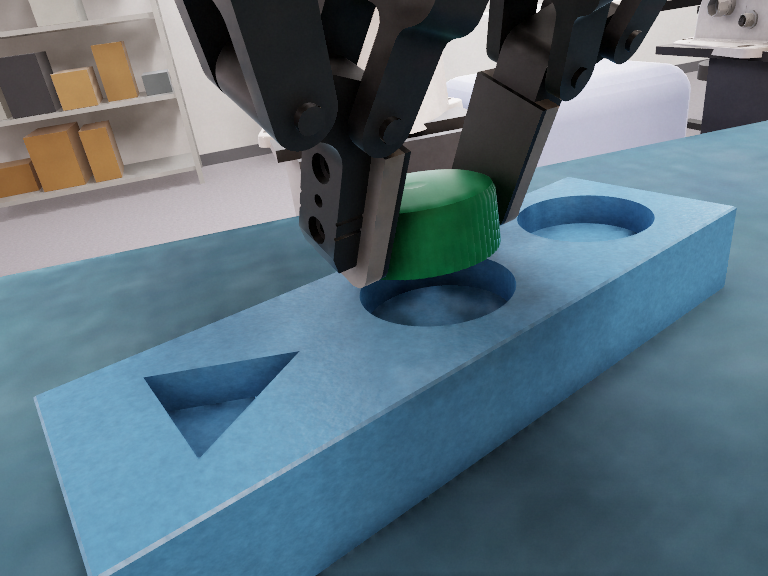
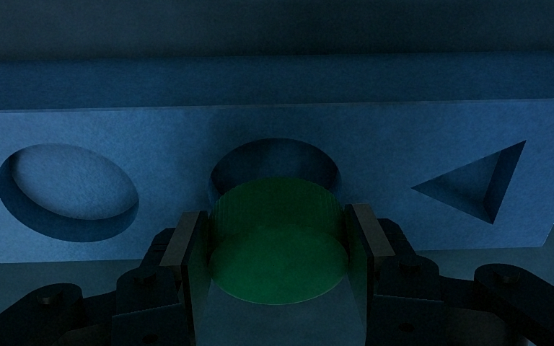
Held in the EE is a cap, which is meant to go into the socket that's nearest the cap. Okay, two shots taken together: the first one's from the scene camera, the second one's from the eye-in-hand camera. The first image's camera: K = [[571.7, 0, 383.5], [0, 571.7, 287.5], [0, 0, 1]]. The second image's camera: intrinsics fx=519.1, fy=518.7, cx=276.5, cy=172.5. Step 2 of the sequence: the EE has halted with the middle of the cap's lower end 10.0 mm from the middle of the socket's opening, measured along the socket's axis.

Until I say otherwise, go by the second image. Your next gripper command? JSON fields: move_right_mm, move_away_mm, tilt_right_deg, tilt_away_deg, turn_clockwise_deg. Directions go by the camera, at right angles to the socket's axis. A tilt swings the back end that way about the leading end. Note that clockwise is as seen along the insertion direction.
{"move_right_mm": 0.1, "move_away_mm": -4.3, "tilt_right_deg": 0, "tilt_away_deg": -4, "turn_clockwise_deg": 0}
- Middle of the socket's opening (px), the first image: (436, 286)
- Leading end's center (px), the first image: (422, 249)
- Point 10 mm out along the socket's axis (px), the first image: (433, 252)
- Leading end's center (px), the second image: (276, 223)
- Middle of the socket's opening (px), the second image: (275, 191)
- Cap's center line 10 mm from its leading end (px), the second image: (278, 249)
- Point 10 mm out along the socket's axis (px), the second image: (276, 214)
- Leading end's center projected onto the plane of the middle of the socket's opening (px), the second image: (275, 201)
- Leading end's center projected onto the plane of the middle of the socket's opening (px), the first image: (426, 281)
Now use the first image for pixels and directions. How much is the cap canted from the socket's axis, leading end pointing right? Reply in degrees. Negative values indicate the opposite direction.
2.4
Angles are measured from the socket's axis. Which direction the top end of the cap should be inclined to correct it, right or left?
It should be inclined to the right.
